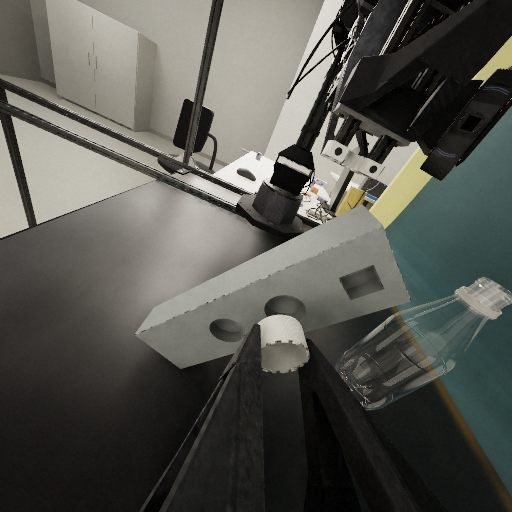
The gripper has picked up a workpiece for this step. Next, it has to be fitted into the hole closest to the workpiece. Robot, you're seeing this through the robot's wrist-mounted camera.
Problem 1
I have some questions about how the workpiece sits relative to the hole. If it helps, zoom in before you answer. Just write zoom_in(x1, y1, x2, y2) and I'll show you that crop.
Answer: zoom_in(210, 250, 350, 390)
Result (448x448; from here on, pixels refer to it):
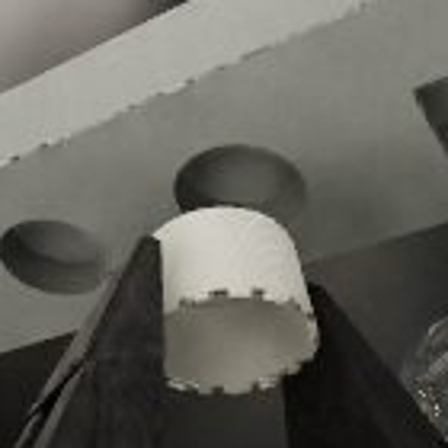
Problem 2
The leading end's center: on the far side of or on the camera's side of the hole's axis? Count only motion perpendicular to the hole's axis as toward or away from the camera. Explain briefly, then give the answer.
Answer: Leading end at (216, 256), hole at (239, 193)
Gap along the axis ≈ 25.6 mm
Pushed straight in, it lands at (219, 161)
Its miss has a component of 31.2 px towards the camera
Scale that way ≈ 3.11 px/mm
Offset = 31.2 / 3.11 = 10.0 mm
=> Camera's side
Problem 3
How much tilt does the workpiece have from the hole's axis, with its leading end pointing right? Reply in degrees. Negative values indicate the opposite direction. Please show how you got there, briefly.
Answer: Leading end at (216, 256)
10 mm back along its center line: (223, 303)
If it were straight, that would be at (215, 303)
The difference has a component of 8.3 px right
At about 5.58 px/mm, that's 8.3 / 5.58 = 1.5 mm
Its back end leans asin(1.5 / 10) = 9° that way, so its leading end points left
=> -9
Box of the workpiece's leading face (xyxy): [141, 203, 293, 303]
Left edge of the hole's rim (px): (173, 190)
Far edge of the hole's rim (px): (238, 237)
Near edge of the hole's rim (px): (240, 144)
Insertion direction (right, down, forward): [0.12, -0.53, 0.84]
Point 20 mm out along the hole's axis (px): (239, 266)
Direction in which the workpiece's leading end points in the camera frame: [-0.03, -0.53, 0.85]
